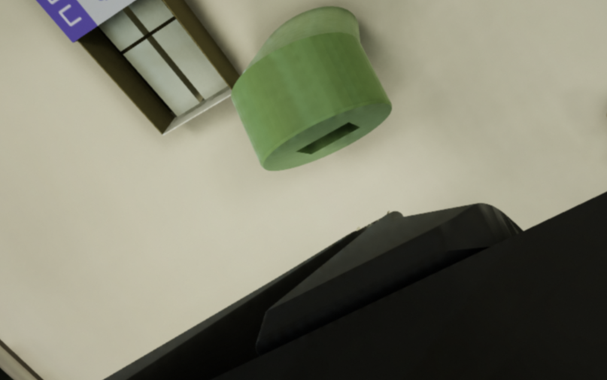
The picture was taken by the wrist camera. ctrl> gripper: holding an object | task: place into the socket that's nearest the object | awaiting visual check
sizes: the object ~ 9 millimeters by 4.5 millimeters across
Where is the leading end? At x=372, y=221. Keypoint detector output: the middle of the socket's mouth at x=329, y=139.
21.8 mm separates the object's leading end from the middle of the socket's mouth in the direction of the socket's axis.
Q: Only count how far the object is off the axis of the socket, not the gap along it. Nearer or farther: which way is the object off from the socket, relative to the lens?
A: Farther
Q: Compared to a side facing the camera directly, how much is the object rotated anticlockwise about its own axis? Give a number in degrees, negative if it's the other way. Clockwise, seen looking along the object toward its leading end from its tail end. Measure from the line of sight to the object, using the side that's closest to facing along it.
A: 13
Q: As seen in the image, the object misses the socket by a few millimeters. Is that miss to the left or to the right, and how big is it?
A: To the right, 0.9 mm
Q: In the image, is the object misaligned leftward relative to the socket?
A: No
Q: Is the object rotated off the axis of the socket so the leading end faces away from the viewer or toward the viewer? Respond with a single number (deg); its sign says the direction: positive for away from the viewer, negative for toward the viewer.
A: -11
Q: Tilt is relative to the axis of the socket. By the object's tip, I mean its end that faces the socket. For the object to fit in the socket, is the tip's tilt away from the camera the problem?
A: No
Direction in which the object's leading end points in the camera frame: [-0.48, -0.87, -0.02]
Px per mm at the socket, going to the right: 4.2
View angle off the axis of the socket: 76°
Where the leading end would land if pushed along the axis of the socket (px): x=333, y=141
